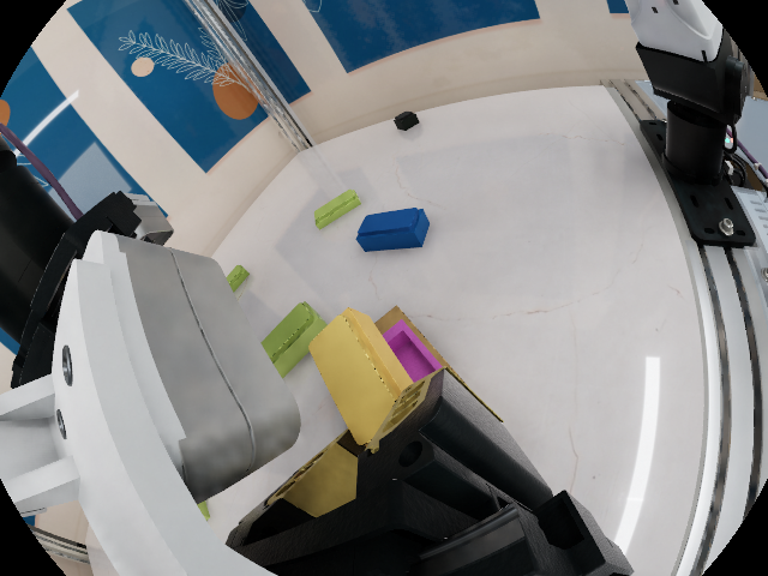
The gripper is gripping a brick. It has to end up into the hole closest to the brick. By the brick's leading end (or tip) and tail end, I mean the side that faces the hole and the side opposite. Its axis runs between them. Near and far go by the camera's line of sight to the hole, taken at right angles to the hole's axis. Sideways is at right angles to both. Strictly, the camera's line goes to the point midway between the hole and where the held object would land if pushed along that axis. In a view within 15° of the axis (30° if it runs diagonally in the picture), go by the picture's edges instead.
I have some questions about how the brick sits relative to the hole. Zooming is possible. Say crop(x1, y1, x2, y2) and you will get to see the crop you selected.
crop(270, 240, 550, 520)
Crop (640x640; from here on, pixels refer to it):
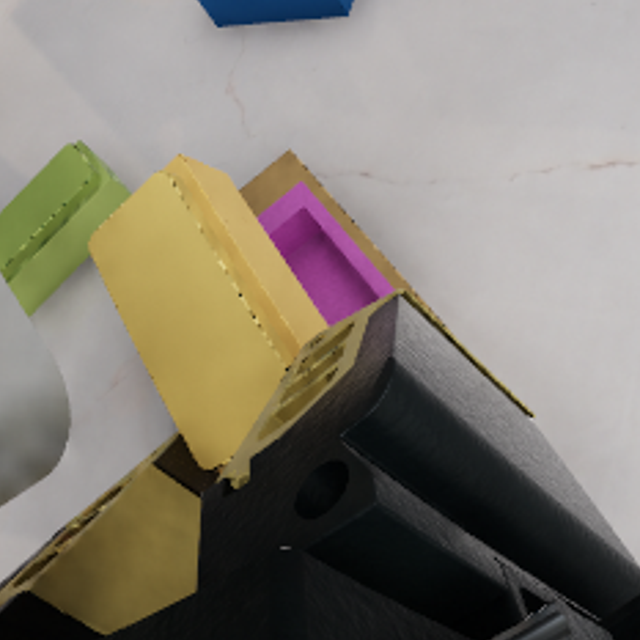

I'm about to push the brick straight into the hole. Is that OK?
Not yet. Tilt the brick's tail end 15 degrees up in the image and 8 degrees farther from the camera, pivoting on its leading end. Twist it 5 degrees counterclockwise, as seen from its tail end. Move the brick 0.010 m up in the image. Then guide it straight in.
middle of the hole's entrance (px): (315, 327)
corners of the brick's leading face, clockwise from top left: (139, 255), (227, 173), (378, 398), (264, 478)
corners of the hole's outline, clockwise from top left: (210, 281), (304, 205), (447, 378), (328, 470)
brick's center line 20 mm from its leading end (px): (192, 315)
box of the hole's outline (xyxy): [210, 205, 447, 470]
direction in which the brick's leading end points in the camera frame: [0.50, 0.32, 0.81]
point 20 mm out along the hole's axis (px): (283, 298)
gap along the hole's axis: 0.026 m
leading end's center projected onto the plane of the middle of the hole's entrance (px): (292, 356)
